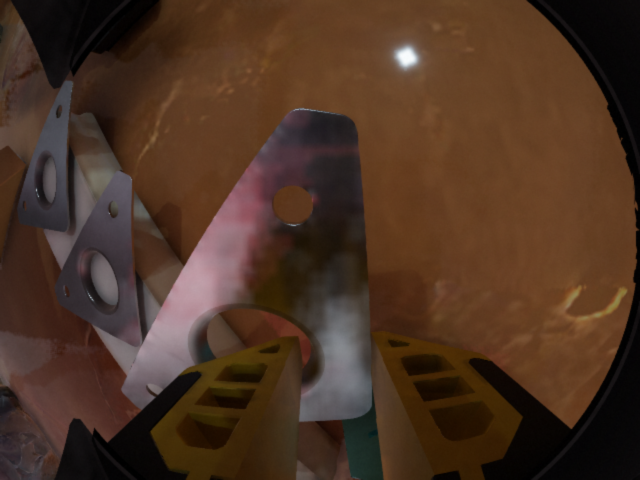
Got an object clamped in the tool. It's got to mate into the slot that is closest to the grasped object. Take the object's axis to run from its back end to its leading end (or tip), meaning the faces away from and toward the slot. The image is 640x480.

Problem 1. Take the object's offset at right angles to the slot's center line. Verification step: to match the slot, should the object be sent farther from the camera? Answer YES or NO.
YES
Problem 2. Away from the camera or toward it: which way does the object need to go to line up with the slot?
away
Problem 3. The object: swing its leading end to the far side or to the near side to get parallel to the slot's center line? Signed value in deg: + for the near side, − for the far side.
-12
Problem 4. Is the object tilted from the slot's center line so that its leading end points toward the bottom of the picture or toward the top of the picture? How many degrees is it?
1° down
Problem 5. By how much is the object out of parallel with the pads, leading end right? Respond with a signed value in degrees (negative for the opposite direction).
48
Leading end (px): (365, 412)
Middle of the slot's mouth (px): (394, 423)
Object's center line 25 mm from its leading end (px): (311, 388)
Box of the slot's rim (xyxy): [367, 405, 423, 438]
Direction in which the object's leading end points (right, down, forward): [0.79, 0.57, 0.24]
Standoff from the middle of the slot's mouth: 25.2 mm
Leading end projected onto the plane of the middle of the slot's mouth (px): (400, 424)
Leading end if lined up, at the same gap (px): (359, 410)
